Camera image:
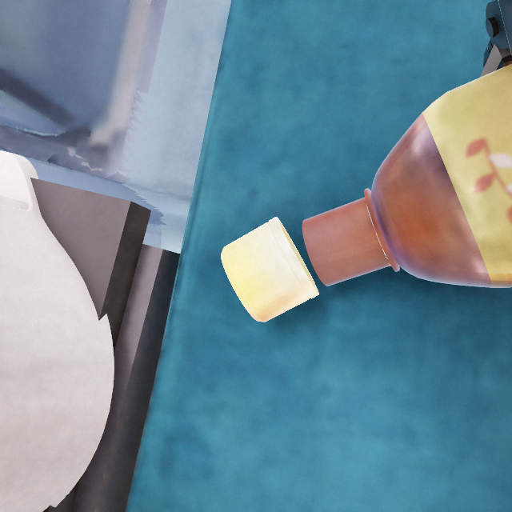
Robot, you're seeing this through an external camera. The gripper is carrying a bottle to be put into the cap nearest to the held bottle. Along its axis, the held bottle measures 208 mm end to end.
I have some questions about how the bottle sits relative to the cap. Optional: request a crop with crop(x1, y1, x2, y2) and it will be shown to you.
crop(222, 90, 512, 380)
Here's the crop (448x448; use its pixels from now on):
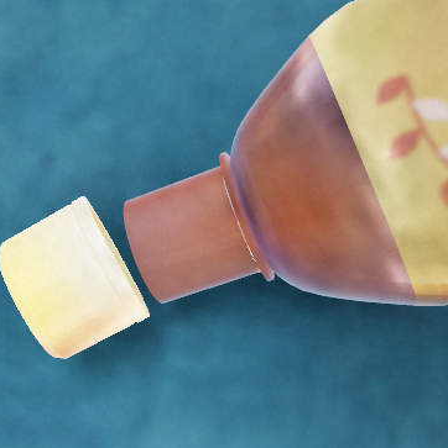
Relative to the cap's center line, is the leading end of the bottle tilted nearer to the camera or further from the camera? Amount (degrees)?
12° further
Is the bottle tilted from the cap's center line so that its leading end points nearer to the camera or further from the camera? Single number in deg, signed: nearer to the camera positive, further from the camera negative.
-12
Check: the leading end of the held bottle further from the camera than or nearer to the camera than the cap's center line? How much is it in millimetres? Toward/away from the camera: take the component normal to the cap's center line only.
Hard to tell from this view: probably between 1.0 mm nearer and 24.0 mm further. I'd look again from closer, or from another side.
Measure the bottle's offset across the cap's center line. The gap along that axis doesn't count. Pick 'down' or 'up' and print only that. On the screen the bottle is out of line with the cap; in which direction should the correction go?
up
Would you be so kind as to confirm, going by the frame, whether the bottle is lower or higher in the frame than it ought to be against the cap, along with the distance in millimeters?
Lower, 2.4 mm
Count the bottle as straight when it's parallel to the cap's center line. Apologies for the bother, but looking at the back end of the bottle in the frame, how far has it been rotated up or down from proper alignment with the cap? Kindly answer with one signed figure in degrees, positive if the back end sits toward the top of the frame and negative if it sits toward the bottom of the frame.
-8°
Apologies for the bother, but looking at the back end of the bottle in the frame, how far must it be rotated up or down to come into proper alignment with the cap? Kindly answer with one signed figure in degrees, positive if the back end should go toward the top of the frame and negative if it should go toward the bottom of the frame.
+8°
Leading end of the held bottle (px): (145, 252)
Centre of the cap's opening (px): (116, 255)
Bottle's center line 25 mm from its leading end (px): (250, 213)
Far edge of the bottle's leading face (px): (155, 247)
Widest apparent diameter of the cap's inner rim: 115 px
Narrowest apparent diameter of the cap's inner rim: 6 px
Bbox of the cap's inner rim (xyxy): [88, 205, 144, 305]
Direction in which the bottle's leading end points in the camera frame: [-0.88, 0.34, 0.33]
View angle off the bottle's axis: 77°
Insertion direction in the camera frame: [-0.87, 0.48, 0.12]
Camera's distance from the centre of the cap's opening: 18.5 cm
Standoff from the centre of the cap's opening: 6.0 mm
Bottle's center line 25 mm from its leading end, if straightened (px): (243, 198)
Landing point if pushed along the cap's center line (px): (122, 264)
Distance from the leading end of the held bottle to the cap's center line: 3.5 mm
